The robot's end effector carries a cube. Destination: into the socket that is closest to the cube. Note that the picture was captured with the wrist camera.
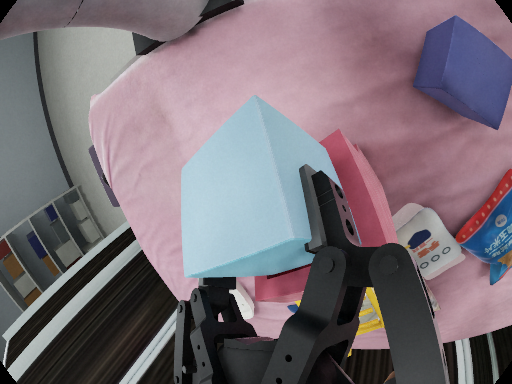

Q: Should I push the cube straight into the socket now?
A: No. Swing the cube's rear end 7 degrees up in the image and 8 degrees away from the camera, pivoting on its leading end. Move the cube 3.4 mm down in the image and 4.4 mm away from the camera. Then push it straight in.
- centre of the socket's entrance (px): [299, 219]
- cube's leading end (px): [299, 214]
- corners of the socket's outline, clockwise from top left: [261, 200], [329, 157], [357, 248], [266, 279]
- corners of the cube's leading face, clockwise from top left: [256, 192], [325, 148], [362, 244], [271, 275]
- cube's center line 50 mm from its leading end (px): [246, 199]
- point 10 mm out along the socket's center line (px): [291, 215]
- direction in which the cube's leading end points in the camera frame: [0.70, 0.23, 0.67]
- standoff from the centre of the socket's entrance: 7.4 mm
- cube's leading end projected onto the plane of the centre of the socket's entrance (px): [305, 217]
